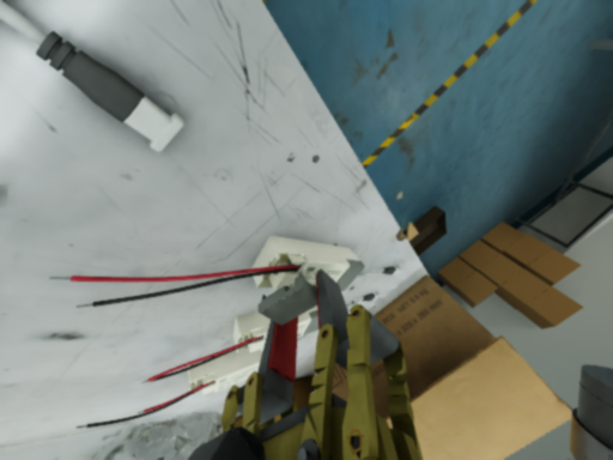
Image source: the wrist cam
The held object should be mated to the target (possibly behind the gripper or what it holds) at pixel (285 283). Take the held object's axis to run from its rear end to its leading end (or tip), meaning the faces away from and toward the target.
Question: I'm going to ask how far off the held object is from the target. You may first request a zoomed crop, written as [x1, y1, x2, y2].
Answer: [230, 230, 350, 350]
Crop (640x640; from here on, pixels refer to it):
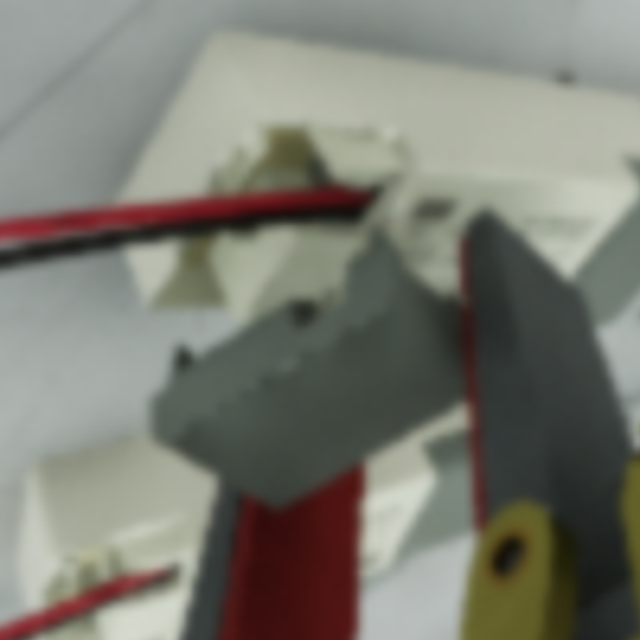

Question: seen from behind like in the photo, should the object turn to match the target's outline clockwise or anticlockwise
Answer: anticlockwise

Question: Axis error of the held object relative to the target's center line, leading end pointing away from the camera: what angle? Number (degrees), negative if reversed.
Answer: +11

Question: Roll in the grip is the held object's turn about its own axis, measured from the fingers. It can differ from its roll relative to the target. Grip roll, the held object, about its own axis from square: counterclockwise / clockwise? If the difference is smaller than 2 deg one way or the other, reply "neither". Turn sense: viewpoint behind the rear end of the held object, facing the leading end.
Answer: clockwise
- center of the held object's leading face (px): (318, 318)
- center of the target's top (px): (299, 283)
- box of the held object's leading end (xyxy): [174, 218, 458, 406]
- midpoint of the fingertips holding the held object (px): (408, 355)
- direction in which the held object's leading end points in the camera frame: [-0.18, -0.57, 0.80]
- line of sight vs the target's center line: 59 deg
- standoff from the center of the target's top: 8.2 mm
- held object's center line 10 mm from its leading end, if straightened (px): (346, 375)
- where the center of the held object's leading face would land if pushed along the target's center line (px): (297, 274)
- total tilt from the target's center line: 17 deg
